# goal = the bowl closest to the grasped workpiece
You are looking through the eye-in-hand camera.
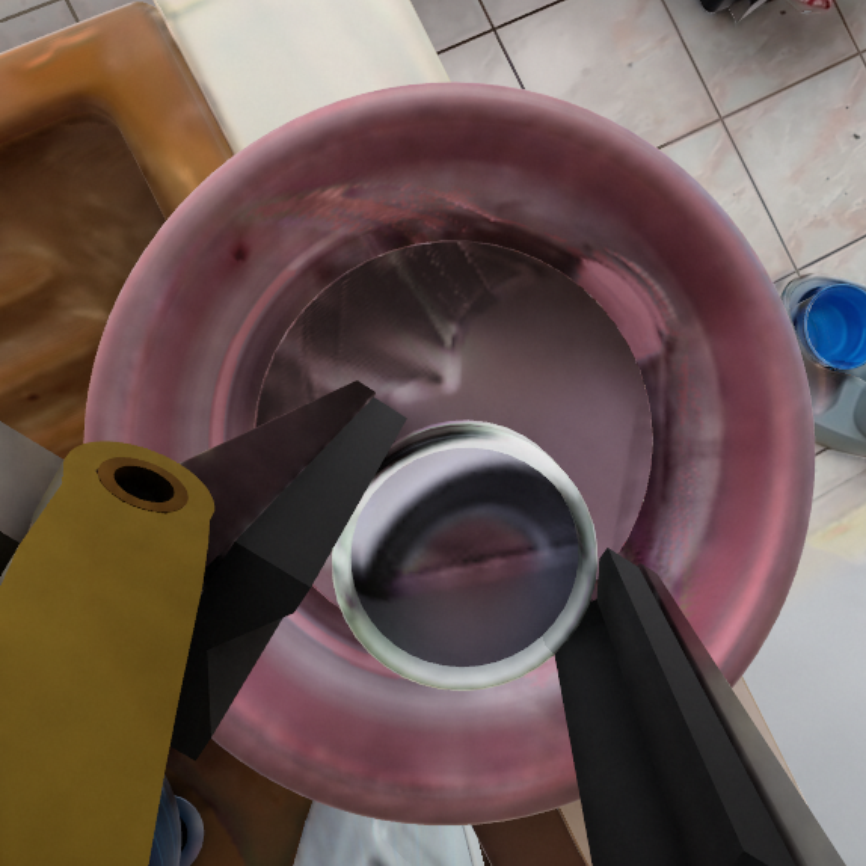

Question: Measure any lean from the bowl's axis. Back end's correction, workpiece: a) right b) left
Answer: a
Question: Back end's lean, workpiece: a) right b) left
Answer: b
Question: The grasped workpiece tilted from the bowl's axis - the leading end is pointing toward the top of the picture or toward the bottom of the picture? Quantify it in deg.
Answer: Up, 6°
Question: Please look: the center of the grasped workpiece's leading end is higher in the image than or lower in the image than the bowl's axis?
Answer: Lower
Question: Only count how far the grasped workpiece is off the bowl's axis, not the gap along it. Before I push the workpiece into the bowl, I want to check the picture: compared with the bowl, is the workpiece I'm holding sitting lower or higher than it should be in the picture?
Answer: lower
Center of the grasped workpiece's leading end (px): (463, 536)
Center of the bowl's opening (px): (480, 437)
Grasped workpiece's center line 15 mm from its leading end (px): (466, 561)
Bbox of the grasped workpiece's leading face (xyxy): [345, 420, 578, 649]
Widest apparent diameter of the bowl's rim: 673 px
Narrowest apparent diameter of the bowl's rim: 657 px
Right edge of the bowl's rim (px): (792, 435)
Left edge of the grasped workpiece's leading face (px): (344, 536)
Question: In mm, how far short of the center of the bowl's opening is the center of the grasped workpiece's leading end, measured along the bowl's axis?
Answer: Hard to tell from nearly end-on: roughly 0 to 14 mm. A side view would help.
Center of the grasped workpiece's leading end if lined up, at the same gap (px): (486, 439)
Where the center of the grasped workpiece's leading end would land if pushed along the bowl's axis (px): (459, 527)
